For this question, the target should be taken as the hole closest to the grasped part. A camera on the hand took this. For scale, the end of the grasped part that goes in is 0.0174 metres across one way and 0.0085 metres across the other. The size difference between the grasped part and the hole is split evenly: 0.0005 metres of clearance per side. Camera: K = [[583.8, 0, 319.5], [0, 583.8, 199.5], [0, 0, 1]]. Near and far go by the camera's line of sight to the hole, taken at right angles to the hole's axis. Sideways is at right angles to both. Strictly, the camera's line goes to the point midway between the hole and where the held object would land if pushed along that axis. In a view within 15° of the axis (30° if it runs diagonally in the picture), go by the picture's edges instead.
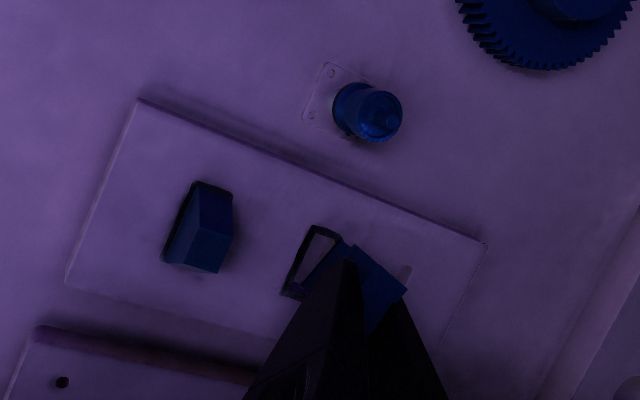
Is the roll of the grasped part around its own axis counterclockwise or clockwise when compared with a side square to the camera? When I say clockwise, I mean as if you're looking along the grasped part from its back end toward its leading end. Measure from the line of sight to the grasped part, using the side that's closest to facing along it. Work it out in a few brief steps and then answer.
Across its leading end, its midline runs from (310, 292) to (349, 246)
Square to the camera, that would run from (307, 290) to (352, 248)
So it's rolled about 7° counterclockwise
Answer: Counterclockwise
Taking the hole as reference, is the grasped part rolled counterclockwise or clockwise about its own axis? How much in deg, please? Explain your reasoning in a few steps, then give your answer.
Across its leading end, its midline runs from (310, 292) to (349, 246)
Matched to the hole, that would run from (317, 296) to (342, 242)
So it's rolled about 17° clockwise
Answer: 17° clockwise
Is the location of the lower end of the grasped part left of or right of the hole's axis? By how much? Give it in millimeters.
2.4 mm right
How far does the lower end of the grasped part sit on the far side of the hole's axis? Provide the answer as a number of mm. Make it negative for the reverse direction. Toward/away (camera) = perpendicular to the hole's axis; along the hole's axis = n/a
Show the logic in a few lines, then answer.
Leading end at (330, 269), hole at (315, 266)
Gap along the axis ≈ 2.6 mm
Pushed straight in, it lands at (326, 266)
Its miss has a component of 7.1 px away from the camera
Scale that way ≈ 2.96 px/mm
Offset = 7.1 / 2.96 = 2.4 mm
Answer: 2.4
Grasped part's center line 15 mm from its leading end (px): (350, 291)
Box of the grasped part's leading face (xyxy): [302, 238, 353, 294]
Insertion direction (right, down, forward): [-0.35, -0.29, 0.89]
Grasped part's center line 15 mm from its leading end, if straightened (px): (350, 292)
